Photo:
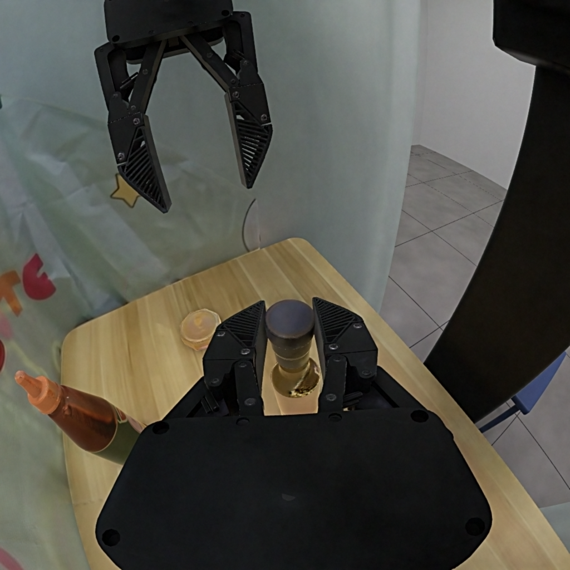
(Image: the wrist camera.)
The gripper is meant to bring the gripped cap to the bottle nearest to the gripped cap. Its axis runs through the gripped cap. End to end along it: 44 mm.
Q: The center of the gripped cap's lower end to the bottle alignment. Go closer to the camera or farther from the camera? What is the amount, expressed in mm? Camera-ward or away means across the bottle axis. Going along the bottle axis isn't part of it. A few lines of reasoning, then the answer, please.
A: Leading end at (292, 354), bottle at (293, 359)
Gap along the axis ≈ 14.5 mm
Pushed straight on, it lands at (293, 362)
Its miss has a component of 3.2 px closer to the camera
Scale that way ≈ 1.07 px/mm
Offset = 3.2 / 1.07 = 3.0 mm
=> farther, 3.0 mm
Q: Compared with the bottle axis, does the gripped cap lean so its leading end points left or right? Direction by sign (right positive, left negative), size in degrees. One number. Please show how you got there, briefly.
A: Leading end at (292, 354)
30 mm back along its center line: (290, 331)
If it were straight, that would be at (289, 332)
The difference has a component of 0.7 px right
At about 1.48 px/mm, that's 0.7 / 1.48 = 0.5 mm
Its back end leans asin(0.5 / 30) = 1° that way, so its leading end points left
=> -1
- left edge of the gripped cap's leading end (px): (274, 355)
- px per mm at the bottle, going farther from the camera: 1.1
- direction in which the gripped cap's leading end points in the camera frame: [0.07, 0.71, 0.70]
